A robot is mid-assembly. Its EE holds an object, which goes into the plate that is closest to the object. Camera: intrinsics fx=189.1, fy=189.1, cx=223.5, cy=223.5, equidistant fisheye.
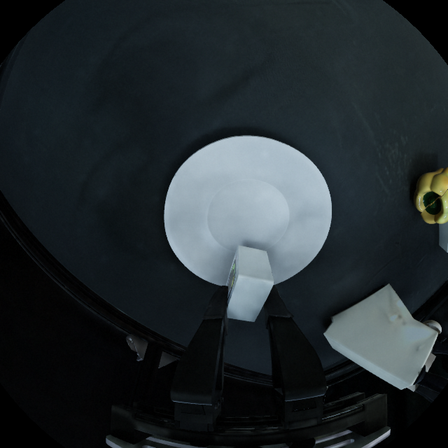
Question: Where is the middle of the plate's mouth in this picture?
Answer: x=250, y=228

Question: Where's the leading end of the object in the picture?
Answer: x=245, y=267

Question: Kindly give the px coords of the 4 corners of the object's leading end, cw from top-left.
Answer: x=238, y=244, x=266, y=250, x=251, y=288, x=226, y=283

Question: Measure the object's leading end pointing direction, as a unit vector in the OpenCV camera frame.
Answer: [0.06, -0.38, 0.92]

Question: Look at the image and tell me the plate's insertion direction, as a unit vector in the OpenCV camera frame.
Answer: [0.04, -0.47, 0.88]

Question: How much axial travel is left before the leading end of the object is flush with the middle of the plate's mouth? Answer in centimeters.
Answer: 0.3 cm

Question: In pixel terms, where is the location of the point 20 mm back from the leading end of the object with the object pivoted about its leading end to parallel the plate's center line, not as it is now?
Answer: x=246, y=286

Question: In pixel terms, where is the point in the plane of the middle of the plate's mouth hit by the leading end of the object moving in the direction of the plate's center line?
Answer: x=245, y=265

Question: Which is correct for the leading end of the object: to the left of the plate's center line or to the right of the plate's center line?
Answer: Left

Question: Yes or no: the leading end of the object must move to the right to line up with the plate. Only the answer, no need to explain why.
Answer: Yes

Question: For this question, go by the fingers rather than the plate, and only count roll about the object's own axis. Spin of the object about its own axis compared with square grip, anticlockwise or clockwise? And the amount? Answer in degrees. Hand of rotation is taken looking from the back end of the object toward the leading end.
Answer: 18° clockwise

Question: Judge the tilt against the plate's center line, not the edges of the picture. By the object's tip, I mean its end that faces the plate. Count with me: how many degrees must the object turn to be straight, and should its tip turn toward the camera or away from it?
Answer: 6 degrees, toward the camera.

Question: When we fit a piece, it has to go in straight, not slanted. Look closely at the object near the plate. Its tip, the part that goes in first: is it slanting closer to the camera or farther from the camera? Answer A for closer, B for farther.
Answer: B

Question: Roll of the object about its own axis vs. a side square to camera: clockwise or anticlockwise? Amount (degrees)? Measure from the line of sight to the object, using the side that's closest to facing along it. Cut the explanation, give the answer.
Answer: 19° clockwise

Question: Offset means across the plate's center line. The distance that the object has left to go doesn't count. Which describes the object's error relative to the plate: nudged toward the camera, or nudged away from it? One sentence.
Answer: It's nudged away from the camera.

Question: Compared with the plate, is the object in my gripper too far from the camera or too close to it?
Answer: It's too far from the camera.
